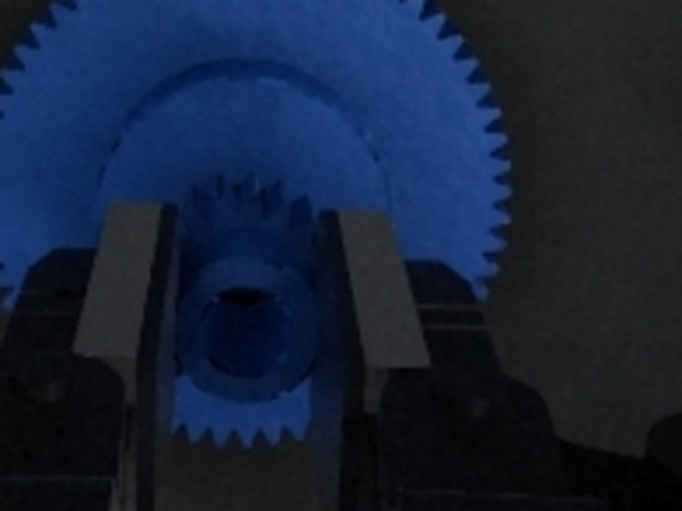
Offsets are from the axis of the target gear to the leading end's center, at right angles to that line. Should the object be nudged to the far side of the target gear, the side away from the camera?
No
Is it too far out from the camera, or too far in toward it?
Too far out from the camera, 4.5 mm.
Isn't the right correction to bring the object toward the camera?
Yes
